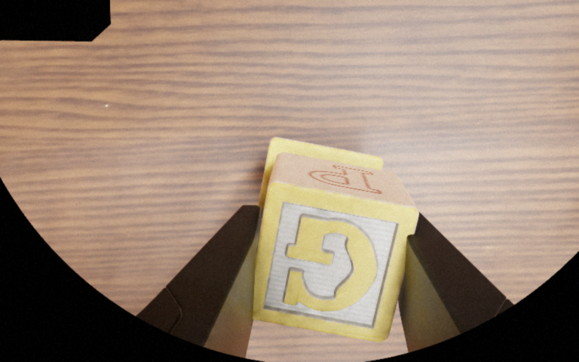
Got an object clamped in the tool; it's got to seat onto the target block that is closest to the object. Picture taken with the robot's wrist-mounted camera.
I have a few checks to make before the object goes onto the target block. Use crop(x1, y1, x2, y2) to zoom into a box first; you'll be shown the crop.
crop(150, 50, 450, 350)
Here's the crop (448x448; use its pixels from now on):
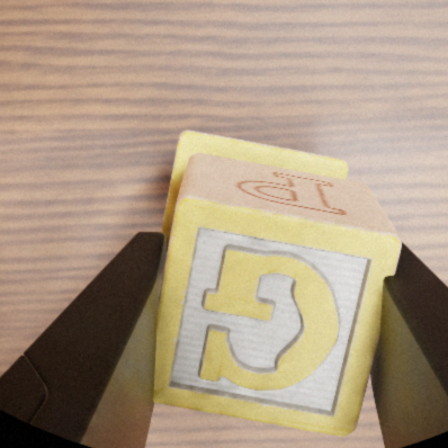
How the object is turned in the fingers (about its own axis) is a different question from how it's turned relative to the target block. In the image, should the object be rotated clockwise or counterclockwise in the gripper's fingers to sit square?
counterclockwise
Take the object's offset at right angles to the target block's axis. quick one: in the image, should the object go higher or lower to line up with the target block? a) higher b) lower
a
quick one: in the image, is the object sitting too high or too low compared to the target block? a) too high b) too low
b
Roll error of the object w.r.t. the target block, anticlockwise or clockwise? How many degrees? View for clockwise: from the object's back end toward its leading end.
0 deg
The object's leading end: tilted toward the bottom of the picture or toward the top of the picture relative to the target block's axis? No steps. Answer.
up
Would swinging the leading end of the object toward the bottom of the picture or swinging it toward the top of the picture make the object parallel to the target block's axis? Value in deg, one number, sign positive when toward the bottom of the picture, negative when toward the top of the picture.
12
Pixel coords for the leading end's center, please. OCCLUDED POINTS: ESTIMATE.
(262, 252)
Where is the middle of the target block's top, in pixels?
(249, 229)
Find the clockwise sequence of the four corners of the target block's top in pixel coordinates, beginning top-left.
(179, 127), (352, 159), (318, 331), (147, 298)
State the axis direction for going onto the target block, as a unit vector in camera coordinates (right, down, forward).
[0.02, -0.03, 1.00]
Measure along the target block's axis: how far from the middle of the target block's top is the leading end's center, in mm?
Hard to tell from nearly end-on: about 2 to 17 mm. A look from the side would help.
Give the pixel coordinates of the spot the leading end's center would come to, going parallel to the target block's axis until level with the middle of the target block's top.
(261, 250)
